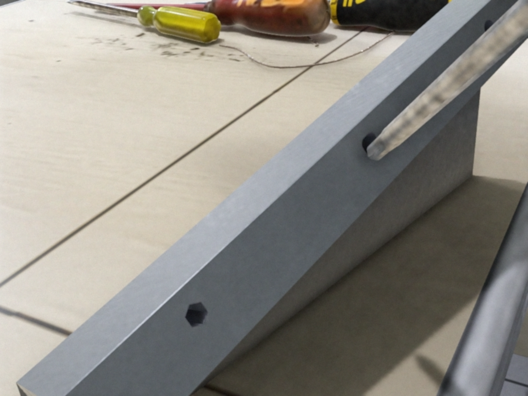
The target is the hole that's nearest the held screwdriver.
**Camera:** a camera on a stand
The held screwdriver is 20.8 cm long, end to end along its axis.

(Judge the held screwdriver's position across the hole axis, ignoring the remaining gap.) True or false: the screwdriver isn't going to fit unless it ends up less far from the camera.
False

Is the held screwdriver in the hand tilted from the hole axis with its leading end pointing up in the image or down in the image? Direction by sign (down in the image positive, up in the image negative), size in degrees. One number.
15

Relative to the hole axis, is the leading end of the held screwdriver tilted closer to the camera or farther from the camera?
farther

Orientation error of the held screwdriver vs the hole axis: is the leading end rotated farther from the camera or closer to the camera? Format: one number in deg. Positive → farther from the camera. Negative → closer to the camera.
19
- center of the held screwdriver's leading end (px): x=370, y=156
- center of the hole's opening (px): x=371, y=144
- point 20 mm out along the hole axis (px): x=425, y=134
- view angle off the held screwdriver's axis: 29 deg
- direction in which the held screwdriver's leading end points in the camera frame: [-0.21, 0.27, 0.94]
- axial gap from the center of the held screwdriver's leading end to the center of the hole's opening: 2.7 mm
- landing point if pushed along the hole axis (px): x=363, y=157
